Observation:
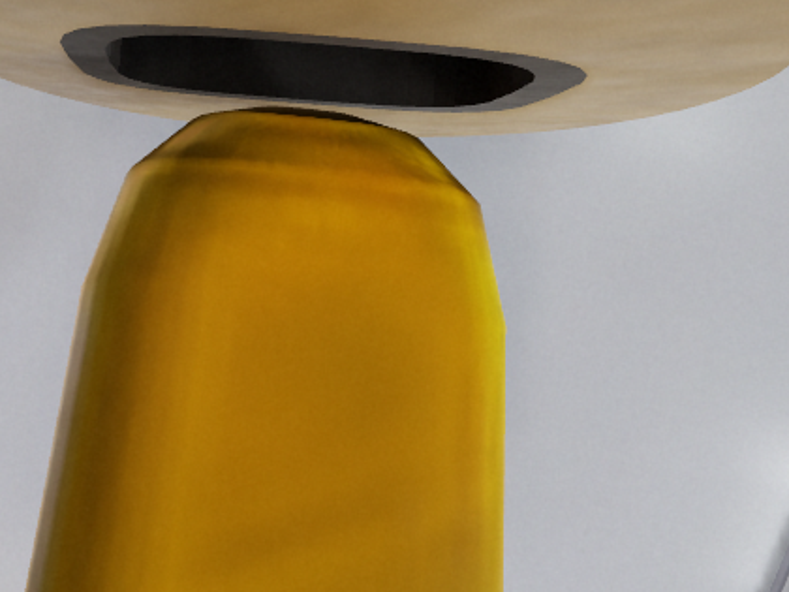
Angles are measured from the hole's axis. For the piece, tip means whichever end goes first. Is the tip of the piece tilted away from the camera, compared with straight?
Yes
